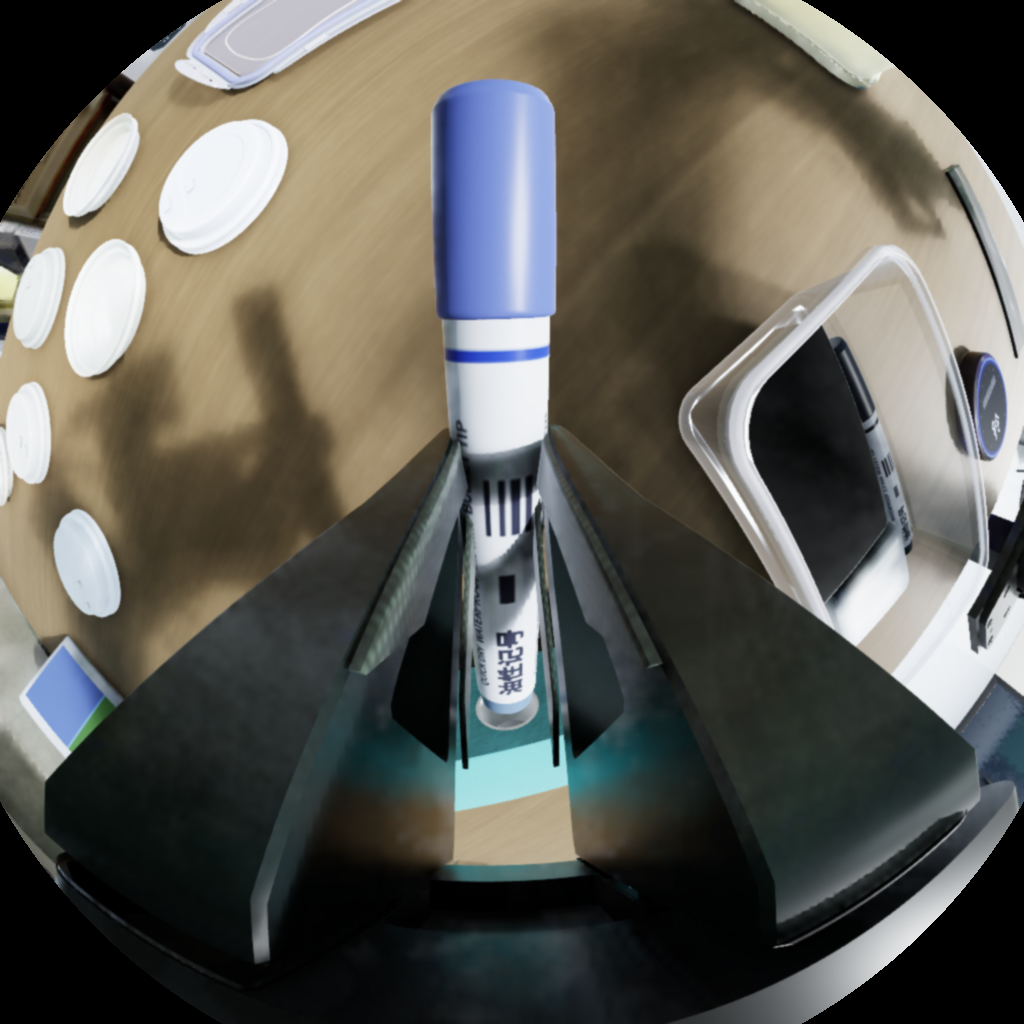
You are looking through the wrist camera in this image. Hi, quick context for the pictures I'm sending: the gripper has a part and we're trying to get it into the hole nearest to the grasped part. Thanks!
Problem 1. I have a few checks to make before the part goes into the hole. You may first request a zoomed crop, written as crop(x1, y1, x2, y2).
crop(390, 540, 640, 790)
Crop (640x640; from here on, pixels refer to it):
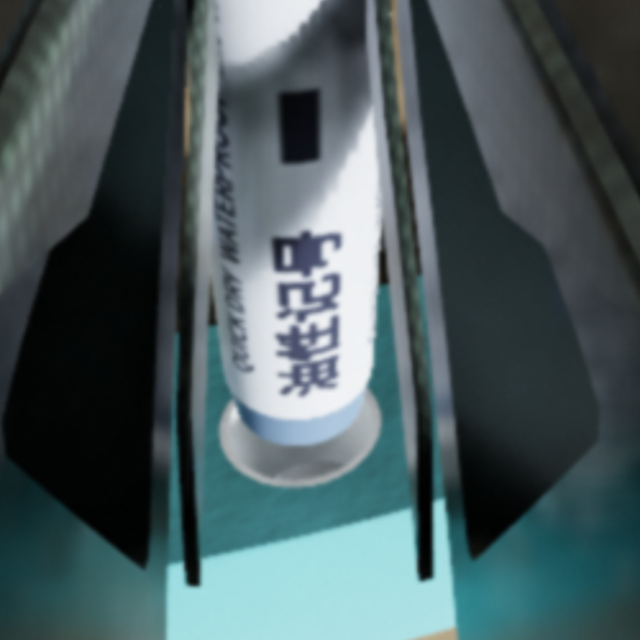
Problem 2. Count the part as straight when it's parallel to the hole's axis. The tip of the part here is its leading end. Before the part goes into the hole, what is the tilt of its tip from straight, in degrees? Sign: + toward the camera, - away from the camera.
-1.6°
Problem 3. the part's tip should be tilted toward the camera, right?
yes
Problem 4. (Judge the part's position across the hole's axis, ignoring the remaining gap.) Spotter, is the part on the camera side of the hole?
Yes
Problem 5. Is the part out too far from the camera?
No
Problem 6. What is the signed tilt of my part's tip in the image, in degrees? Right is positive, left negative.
-4.6°
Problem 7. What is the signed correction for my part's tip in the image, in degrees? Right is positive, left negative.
4.6°
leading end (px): (299, 400)
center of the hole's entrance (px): (299, 424)
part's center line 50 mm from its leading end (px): (286, 93)
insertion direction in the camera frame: [0.10, 0.86, 0.51]
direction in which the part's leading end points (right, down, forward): [0.01, 0.85, 0.52]
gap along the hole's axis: 10.5 mm
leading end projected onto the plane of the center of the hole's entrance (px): (308, 443)
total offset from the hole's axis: 3.2 mm
